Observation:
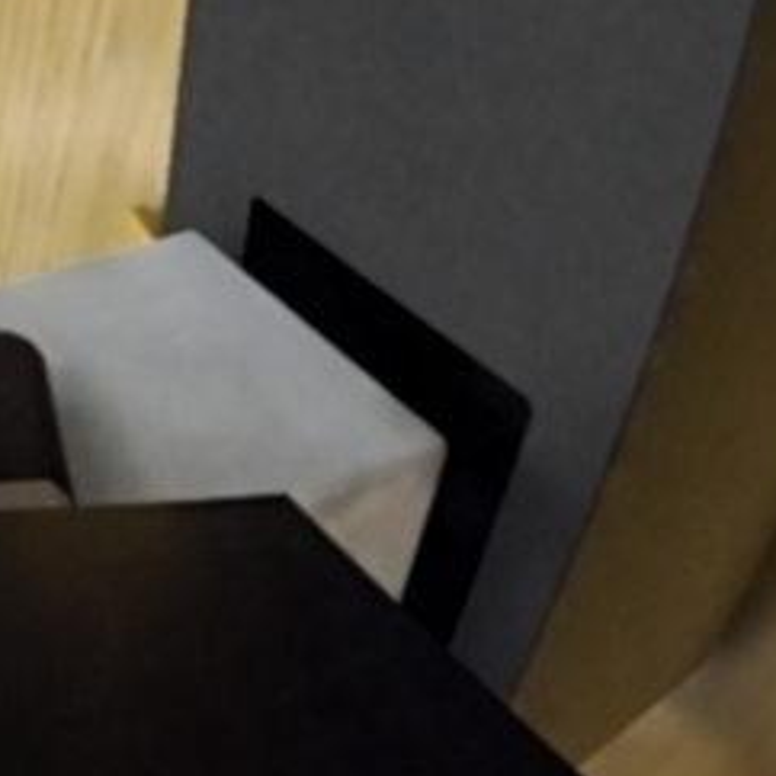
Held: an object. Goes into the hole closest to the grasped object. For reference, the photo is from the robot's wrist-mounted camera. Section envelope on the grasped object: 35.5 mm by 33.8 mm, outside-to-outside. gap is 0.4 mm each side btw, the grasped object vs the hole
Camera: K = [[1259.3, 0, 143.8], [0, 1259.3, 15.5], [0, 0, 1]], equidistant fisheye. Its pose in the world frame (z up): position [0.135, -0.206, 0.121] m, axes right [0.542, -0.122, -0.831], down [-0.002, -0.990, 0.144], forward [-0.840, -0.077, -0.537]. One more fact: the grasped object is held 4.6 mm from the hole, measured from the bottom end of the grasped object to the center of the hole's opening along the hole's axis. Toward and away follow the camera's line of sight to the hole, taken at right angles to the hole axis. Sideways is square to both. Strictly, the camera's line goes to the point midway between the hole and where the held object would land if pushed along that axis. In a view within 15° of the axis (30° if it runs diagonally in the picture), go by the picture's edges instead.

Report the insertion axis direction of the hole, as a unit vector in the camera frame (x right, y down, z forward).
[0.83, -0.14, 0.54]
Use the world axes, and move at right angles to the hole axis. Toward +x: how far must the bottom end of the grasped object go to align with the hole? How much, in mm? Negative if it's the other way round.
4.1
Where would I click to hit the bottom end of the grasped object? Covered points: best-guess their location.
(282, 466)
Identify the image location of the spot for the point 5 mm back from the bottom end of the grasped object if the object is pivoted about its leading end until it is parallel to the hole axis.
(239, 484)
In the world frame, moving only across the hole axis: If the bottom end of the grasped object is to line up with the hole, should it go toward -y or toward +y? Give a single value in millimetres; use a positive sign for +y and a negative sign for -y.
2.2
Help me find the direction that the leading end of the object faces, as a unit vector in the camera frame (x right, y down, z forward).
[0.84, -0.14, 0.53]
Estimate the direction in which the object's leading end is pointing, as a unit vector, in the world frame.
[0.01, 0.00, -1.00]
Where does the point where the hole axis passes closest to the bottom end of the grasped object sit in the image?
(308, 456)
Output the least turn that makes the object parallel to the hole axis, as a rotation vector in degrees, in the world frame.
[0, 0, 0]
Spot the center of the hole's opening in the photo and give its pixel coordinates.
(346, 439)
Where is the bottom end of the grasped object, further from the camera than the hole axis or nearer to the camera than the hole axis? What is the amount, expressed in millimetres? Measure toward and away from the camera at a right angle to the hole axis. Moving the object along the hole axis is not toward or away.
further, 4.6 mm
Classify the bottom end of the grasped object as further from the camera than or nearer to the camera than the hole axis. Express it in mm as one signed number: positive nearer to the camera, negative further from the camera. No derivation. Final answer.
-4.6
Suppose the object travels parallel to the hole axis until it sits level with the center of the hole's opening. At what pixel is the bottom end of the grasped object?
(319, 449)
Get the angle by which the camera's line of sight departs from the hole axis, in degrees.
54 degrees
